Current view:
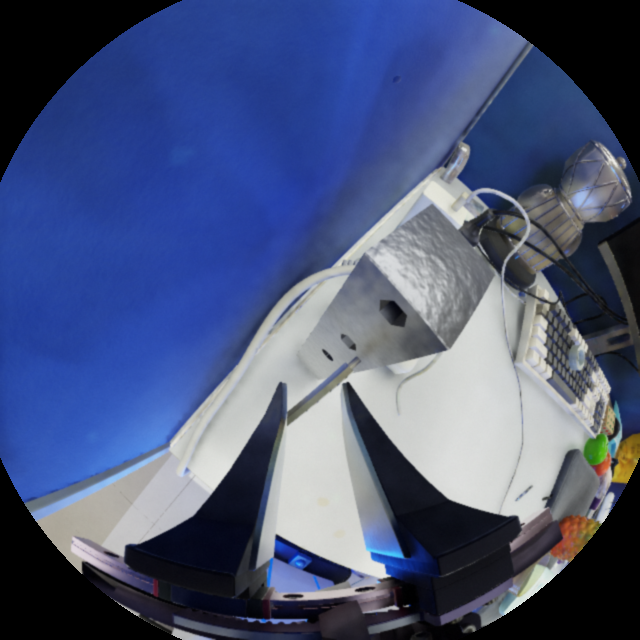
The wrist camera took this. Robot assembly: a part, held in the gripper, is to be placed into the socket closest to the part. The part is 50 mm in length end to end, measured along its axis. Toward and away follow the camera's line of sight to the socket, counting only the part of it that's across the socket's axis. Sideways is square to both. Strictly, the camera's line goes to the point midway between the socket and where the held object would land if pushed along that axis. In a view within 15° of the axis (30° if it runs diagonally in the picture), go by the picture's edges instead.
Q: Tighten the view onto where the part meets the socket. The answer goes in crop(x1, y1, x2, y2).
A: crop(290, 320, 390, 420)
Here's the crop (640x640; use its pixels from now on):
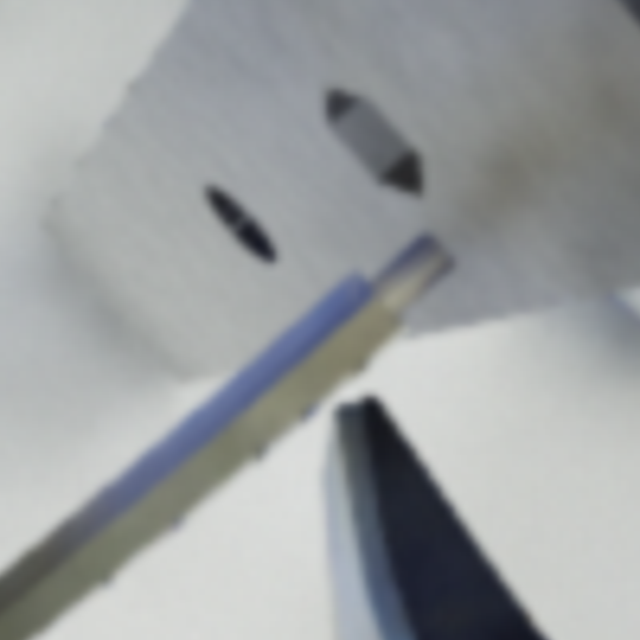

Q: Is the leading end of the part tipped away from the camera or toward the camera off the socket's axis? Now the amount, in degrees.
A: 18 degrees toward
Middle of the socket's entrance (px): [372, 141]
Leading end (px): [441, 247]
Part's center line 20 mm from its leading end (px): [205, 454]
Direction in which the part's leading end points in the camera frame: [0.74, -0.67, 0.01]
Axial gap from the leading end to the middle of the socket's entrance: 1.1 mm
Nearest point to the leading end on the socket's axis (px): [361, 152]
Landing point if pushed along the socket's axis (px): [453, 235]
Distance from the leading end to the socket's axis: 7.9 mm
